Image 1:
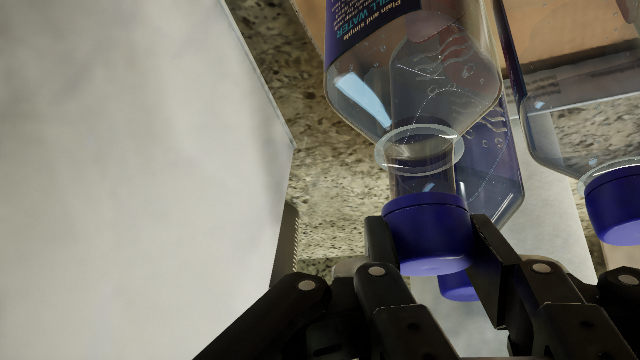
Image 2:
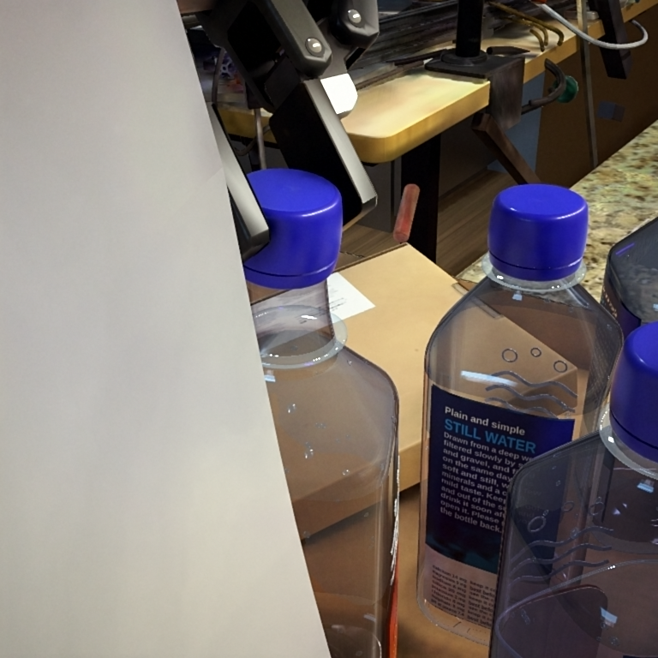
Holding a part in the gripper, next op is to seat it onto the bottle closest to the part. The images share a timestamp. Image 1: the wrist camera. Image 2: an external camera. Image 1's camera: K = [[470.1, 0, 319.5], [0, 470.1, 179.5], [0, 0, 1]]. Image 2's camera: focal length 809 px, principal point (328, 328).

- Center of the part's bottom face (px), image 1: (422, 206)
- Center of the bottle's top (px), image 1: (422, 195)
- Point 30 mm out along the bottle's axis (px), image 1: (431, 275)
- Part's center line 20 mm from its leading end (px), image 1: (429, 262)
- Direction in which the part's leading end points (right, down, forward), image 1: [-0.02, -0.91, 0.41]
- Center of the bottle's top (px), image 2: (285, 277)
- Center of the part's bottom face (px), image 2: (282, 262)
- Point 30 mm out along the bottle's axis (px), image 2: (278, 173)
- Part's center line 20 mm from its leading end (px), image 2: (286, 195)
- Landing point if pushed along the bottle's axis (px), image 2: (283, 277)
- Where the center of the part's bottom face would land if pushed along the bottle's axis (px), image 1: (421, 194)

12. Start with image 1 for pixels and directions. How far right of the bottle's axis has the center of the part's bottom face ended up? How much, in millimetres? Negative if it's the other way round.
-0.6

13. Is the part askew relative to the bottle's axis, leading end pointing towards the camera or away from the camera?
Towards

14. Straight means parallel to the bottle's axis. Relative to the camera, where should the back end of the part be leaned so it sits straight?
Toward the camera
